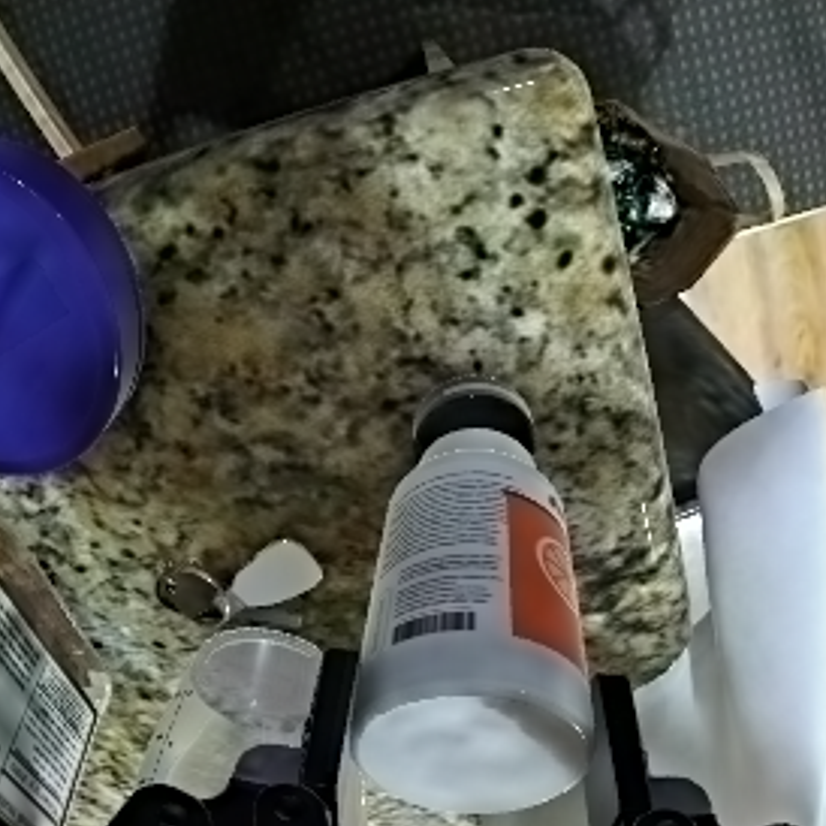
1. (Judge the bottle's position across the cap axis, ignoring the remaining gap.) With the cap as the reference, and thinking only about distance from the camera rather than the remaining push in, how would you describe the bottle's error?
Further from the camera than the target
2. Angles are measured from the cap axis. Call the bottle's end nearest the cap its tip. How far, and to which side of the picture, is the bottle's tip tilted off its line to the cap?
6° to the right
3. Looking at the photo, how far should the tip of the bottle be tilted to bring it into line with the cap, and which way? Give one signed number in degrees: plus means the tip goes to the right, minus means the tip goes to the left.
-6°
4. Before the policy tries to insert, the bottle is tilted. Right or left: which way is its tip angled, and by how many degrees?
Right, 6 degrees
